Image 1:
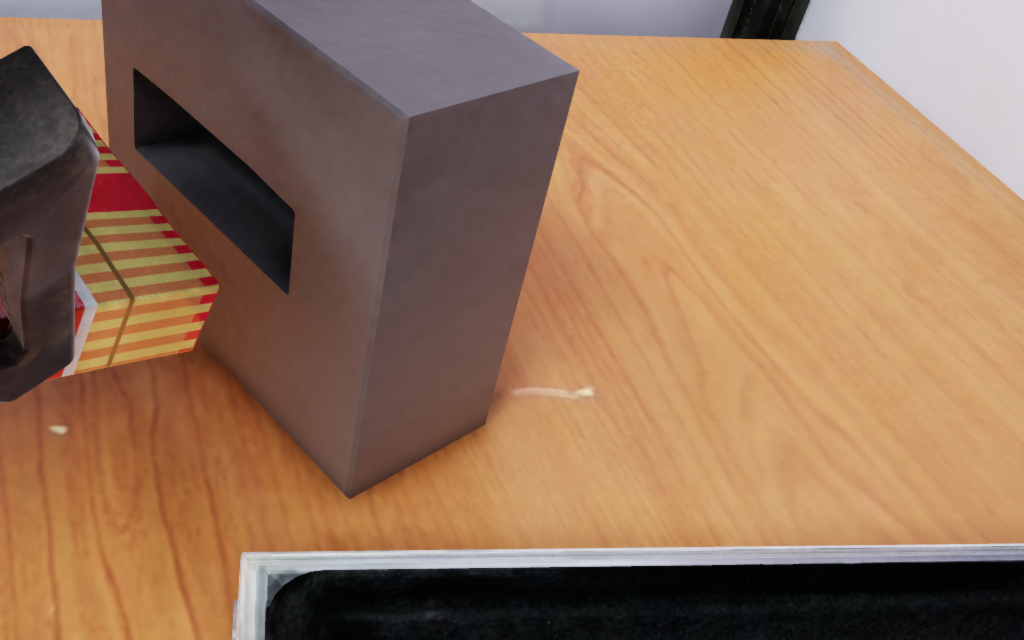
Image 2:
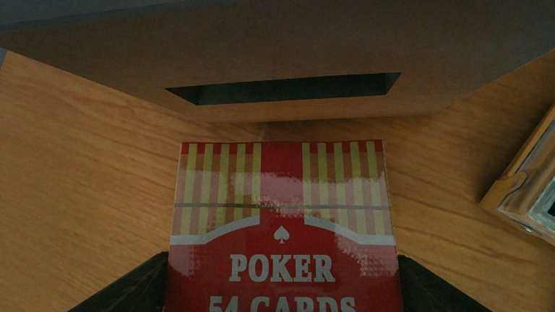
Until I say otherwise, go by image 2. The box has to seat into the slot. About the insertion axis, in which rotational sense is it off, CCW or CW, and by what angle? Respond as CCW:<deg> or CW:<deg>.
CW:8.8
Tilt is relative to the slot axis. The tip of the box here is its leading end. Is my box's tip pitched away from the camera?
Yes.
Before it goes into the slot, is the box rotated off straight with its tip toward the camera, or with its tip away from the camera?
It's rotated with its tip away from the camera.
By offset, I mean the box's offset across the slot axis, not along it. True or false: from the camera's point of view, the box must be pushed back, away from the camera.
False
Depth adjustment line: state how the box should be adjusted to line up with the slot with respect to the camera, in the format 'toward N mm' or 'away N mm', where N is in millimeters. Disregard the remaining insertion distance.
toward 9.2 mm
